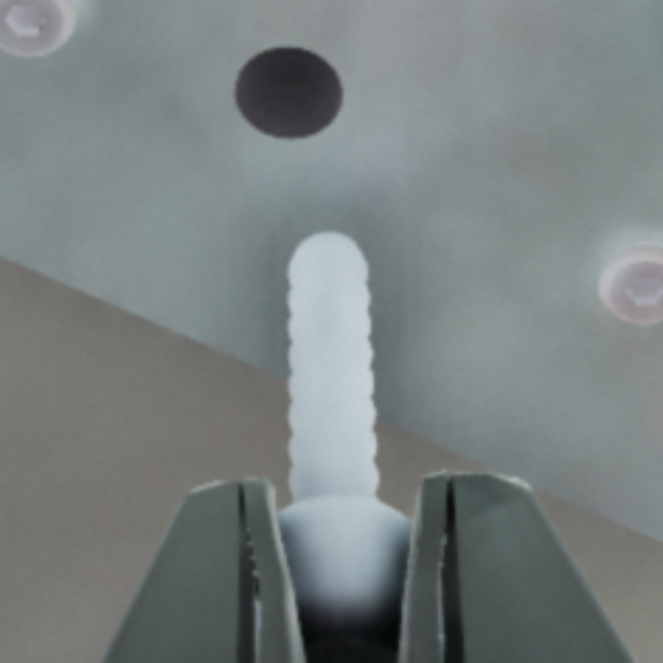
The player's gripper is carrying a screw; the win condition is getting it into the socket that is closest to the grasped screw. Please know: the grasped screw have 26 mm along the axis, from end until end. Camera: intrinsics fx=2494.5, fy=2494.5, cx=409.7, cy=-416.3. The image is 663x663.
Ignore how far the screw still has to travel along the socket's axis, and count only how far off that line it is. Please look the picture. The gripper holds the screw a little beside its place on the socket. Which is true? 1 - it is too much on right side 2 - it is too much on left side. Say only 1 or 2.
1

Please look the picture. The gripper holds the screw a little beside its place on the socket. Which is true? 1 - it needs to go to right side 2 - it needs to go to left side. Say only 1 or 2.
2

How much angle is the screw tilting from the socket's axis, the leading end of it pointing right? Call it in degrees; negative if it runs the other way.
-4

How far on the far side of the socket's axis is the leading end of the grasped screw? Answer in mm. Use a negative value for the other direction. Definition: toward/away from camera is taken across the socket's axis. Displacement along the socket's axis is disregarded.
7.2
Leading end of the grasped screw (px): x=327, y=259
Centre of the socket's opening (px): x=288, y=93
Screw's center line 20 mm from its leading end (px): x=336, y=584
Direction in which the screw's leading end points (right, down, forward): [-0.05, -0.38, 0.92]
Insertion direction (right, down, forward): [0.02, -0.38, 0.92]
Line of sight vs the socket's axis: 34 degrees
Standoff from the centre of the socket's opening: 2.4 mm
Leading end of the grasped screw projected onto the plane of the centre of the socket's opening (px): x=330, y=228
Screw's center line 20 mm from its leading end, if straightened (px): x=299, y=585
